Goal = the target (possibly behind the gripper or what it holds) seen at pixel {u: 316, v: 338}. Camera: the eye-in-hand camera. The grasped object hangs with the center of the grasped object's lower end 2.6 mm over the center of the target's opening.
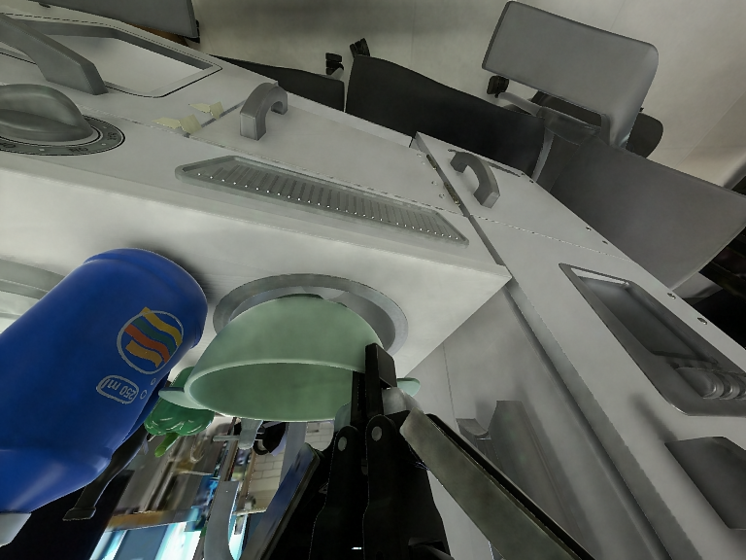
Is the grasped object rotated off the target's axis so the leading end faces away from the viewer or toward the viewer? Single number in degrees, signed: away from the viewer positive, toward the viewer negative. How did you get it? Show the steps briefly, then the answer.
Leading end at (310, 321)
50 mm back along its center line: (299, 388)
If it were straight, that would be at (299, 388)
The difference has a component of 0.4 px away from the viewer
At about 0.53 px/mm, that's 0.4 / 0.53 = 0.8 mm
Its tail end leans asin(0.8 / 50) = 1° that way, so its leading end points toward the viewer
So: -1
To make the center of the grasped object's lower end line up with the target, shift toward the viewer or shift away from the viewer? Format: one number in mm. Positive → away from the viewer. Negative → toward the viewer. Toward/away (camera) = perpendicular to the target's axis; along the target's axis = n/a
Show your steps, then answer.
Leading end at (310, 321), target at (316, 338)
Gap along the axis ≈ 2.6 mm
Pushed straight in, it lands at (310, 318)
Its miss has a component of 19.1 px toward the viewer
Scale that way ≈ 0.62 px/mm
Offset = 19.1 / 0.62 = 30.8 mm
So: 30.8
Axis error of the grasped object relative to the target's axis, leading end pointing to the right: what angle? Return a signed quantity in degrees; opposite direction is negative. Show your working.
Leading end at (310, 321)
50 mm back along its center line: (299, 388)
If it were straight, that would be at (299, 388)
The difference has a component of 0.5 px to the left
At about 1.62 px/mm, that's 0.5 / 1.62 = 0.3 mm
Its tail end leans asin(0.3 / 50) = 0° that way
So: 0
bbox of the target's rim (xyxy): [229, 286, 394, 369]
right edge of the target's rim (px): (391, 344)
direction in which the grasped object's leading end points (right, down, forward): [-0.05, -0.74, 0.67]
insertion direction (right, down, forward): [-0.06, -0.73, 0.68]
